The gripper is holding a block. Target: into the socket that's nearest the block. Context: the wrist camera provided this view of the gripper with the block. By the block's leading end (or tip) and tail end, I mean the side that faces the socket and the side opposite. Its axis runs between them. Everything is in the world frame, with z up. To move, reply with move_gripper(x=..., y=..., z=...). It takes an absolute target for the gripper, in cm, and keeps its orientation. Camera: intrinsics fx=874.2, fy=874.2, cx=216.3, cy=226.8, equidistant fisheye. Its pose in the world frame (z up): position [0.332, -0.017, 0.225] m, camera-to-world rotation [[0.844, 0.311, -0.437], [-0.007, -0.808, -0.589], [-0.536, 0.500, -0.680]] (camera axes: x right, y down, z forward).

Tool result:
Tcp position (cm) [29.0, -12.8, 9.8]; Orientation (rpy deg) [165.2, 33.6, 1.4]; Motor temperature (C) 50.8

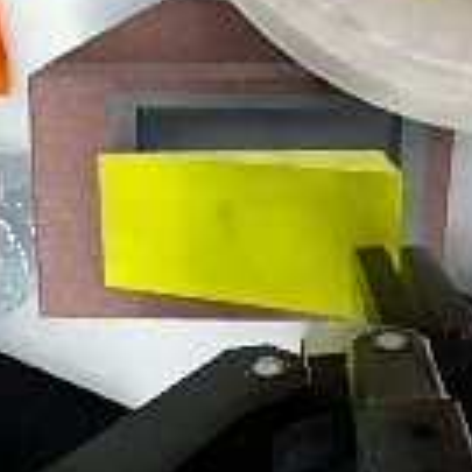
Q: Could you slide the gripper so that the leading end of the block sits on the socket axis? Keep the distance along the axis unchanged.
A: move_gripper(x=29.7, y=-12.8, z=9.3)
